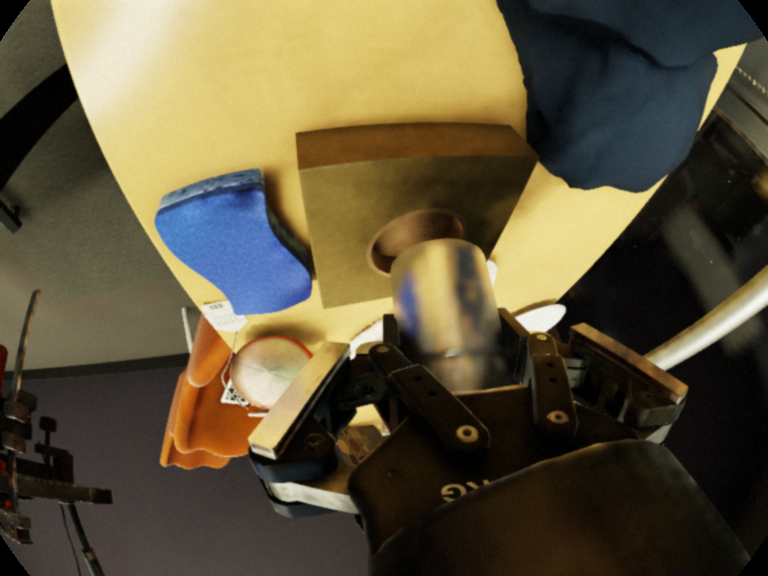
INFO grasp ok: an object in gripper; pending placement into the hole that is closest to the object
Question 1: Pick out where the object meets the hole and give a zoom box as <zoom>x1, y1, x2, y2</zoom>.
<zoom>280, 120, 570, 410</zoom>
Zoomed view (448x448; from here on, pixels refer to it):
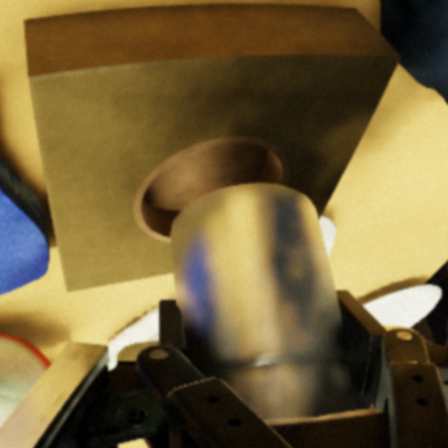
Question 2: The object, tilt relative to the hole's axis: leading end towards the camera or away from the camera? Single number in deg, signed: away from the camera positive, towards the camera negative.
-5
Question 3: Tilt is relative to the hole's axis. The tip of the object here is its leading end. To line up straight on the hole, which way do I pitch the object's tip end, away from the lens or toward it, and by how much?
Away from the lens, 5°
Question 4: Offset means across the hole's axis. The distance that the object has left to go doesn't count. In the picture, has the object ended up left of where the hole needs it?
No
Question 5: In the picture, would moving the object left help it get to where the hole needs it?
Yes
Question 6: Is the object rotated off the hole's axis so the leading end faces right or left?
Right
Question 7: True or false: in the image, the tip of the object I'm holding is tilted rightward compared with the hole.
True
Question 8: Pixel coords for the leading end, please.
(242, 215)
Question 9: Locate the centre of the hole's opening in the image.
(213, 195)
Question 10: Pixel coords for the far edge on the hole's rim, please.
(228, 230)
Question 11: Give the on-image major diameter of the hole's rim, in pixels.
149 px
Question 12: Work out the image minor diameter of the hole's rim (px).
86 px
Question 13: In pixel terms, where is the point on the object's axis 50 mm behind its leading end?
(263, 351)
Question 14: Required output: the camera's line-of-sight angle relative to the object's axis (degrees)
64°
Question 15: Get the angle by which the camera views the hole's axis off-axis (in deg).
55°
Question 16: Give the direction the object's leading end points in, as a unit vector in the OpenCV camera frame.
[-0.08, -0.92, 0.38]
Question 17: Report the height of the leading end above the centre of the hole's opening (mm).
12.2 mm
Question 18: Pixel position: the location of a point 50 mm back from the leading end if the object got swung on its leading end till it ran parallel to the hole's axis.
(291, 340)
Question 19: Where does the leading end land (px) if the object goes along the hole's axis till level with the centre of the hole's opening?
(231, 189)
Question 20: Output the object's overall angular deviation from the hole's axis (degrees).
13°
